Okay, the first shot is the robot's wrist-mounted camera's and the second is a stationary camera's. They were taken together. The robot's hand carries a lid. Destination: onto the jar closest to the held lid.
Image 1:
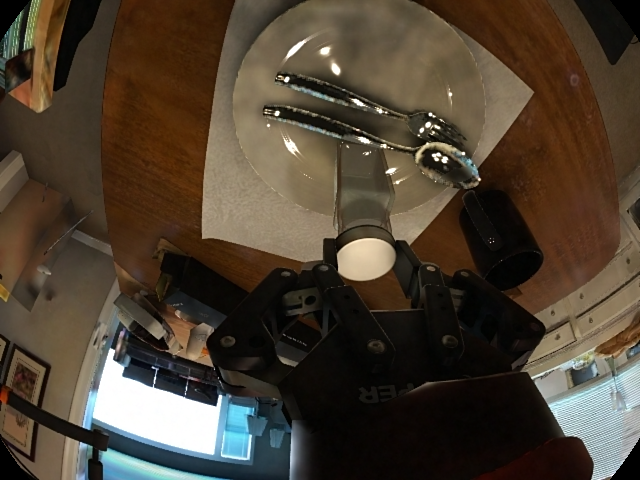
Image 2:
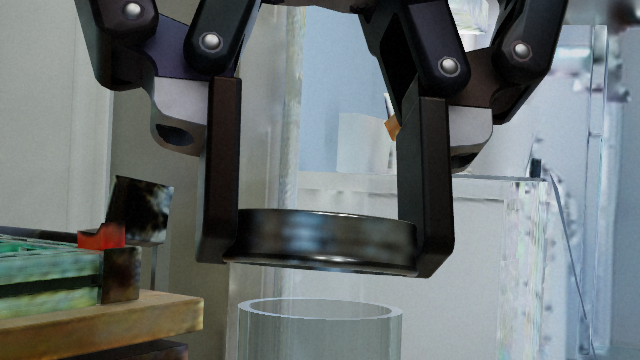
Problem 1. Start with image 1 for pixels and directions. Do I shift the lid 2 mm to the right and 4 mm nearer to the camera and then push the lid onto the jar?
Not yet. Tilt the lid's back end 5° to the left and 5° further from the camera, pivoting on its leading end. Then make that move, and guide it straight on.
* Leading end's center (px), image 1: (363, 249)
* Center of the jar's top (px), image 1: (365, 235)
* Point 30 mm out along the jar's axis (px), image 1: (367, 271)
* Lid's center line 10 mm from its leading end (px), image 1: (365, 260)
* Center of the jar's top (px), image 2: (320, 307)
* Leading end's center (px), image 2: (319, 269)
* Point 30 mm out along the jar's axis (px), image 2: (324, 174)
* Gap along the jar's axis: 9 mm
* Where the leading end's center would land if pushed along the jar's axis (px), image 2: (318, 309)
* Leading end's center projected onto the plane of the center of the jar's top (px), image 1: (362, 239)

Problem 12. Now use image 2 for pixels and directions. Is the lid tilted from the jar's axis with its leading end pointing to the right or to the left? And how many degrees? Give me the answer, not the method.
2° left

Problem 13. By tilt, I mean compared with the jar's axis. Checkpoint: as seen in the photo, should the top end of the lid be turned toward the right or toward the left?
left
